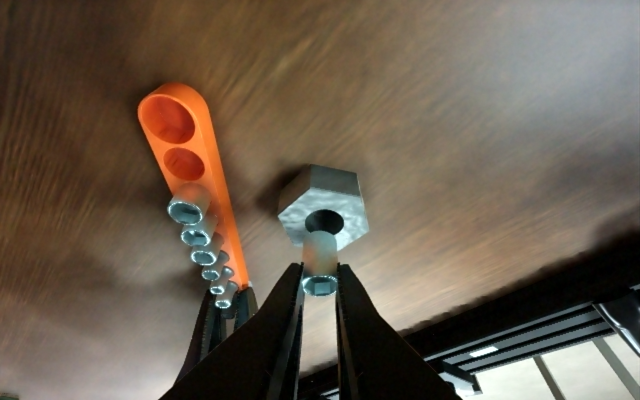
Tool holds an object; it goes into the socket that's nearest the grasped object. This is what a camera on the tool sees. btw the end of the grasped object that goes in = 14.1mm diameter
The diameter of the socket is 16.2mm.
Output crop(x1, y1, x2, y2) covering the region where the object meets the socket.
crop(230, 190, 360, 320)
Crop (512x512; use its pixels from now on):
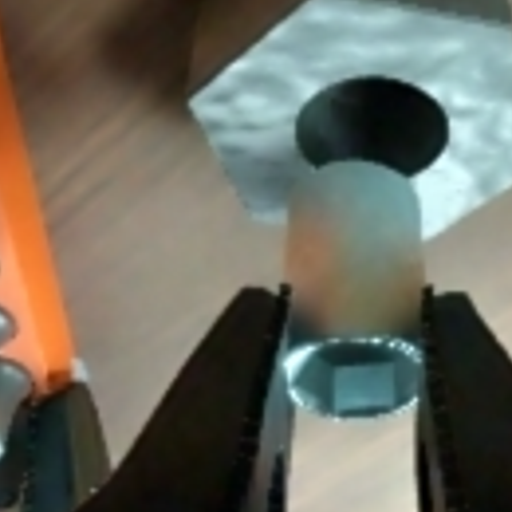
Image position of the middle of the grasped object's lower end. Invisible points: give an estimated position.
(353, 204)
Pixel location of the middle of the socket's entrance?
(372, 133)
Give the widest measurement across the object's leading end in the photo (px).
133
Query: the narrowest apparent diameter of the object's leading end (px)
90
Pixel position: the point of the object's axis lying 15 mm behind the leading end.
(353, 324)
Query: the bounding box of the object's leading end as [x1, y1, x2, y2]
[287, 157, 420, 247]
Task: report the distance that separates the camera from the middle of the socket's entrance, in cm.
11.3 cm
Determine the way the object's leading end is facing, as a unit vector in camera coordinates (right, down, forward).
[0.00, -0.63, 0.78]
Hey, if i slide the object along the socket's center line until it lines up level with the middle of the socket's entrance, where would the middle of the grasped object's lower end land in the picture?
(353, 170)
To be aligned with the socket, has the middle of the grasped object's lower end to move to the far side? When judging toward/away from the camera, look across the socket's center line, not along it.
No
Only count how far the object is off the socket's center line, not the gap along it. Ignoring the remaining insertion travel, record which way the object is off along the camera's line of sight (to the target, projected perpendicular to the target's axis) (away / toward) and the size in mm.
Away, 5.7 mm
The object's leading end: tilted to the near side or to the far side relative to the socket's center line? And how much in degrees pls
1° to the far side
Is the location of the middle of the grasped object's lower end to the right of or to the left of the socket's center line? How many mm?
2.0 mm left
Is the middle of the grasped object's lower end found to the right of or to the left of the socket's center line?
Left
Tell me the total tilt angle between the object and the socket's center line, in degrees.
1
